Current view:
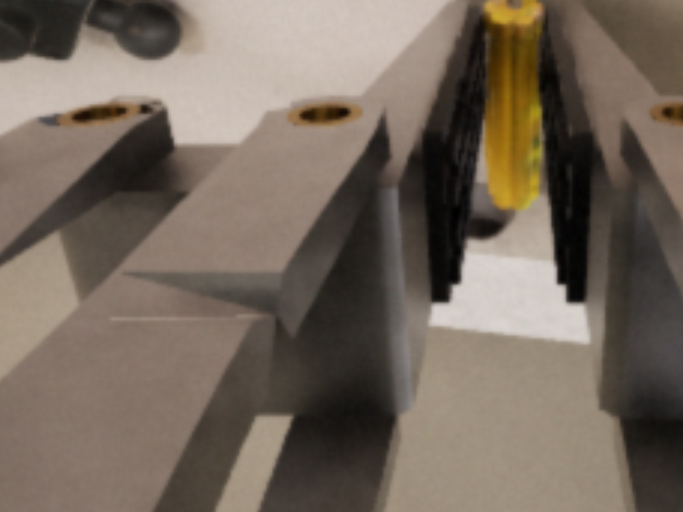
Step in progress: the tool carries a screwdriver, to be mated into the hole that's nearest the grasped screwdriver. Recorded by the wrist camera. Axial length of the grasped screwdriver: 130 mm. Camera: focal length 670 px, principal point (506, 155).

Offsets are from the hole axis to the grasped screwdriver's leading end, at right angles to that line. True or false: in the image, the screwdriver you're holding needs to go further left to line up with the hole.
True
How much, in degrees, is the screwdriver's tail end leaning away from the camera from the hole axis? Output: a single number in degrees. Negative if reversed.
-1.3
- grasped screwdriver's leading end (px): (513, 195)
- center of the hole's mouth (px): (477, 209)
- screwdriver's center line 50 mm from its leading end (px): (513, 37)
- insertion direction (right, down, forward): [0.01, 0.68, 0.74]
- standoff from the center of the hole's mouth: 3.8 mm
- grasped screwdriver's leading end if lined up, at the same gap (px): (476, 199)
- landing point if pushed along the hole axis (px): (513, 204)
